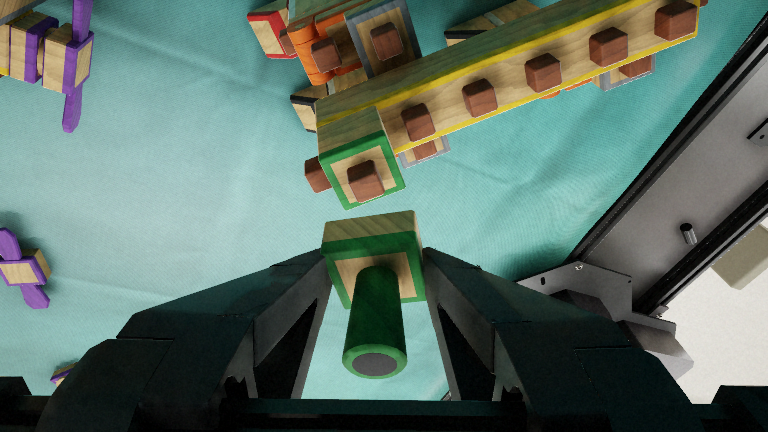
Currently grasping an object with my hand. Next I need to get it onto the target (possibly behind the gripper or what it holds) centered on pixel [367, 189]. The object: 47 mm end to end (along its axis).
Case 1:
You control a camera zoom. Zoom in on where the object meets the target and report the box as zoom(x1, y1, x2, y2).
zoom(230, 100, 540, 410)
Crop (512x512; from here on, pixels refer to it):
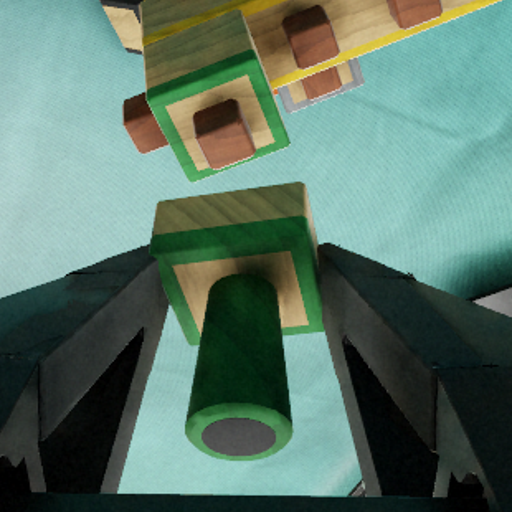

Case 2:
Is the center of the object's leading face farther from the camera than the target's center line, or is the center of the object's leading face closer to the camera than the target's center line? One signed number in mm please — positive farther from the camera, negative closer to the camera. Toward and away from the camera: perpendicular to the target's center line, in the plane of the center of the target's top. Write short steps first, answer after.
Leading end at [244, 239], target at [226, 147]
Gap along the axis ≈ 40.0 mm
Pushed straight on, it lands at [223, 139]
Its miss has a component of 8.8 px closer to the camera
Scale that way ≈ 3.16 px/mm
Offset = 8.8 / 3.16 = 2.8 mm
Final answer: -2.8

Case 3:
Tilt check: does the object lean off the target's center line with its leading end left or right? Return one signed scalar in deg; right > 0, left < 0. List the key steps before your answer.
Leading end at [244, 239]
30 mm back along its center line: [241, 354]
If it were straight, that would be at [267, 344]
The difference has a component of 27.8 px left
At about 5.3 px/mm, that's 27.8 / 5.3 = 5.2 mm
Its rear end leans asin(5.2 / 30) = 10° that way, so its leading end points right
Final answer: 10

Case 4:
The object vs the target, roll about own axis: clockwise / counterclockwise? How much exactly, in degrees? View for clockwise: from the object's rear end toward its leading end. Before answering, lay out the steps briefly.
Across its leading end, its midline runs from [175, 248] to [316, 230]
Matched to the target, that would run from [178, 255] to [314, 223]
So it's rolled about 8° clockwise
Final answer: 8° clockwise

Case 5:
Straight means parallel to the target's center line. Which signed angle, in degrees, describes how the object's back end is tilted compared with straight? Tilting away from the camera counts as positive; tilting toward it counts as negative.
+4°

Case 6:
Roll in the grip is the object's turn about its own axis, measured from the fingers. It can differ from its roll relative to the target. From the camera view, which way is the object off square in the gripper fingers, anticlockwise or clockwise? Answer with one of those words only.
anticlockwise

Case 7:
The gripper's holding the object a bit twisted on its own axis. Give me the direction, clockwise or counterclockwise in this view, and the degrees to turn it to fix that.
Clockwise, 12°
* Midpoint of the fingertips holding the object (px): [244, 253]
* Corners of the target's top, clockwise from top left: [195, 137], [240, 120], [257, 157], [213, 173]
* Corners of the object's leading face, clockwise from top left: [155, 198], [305, 177], [325, 277], [193, 293]
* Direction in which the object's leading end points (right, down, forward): [0.01, -0.68, 0.73]
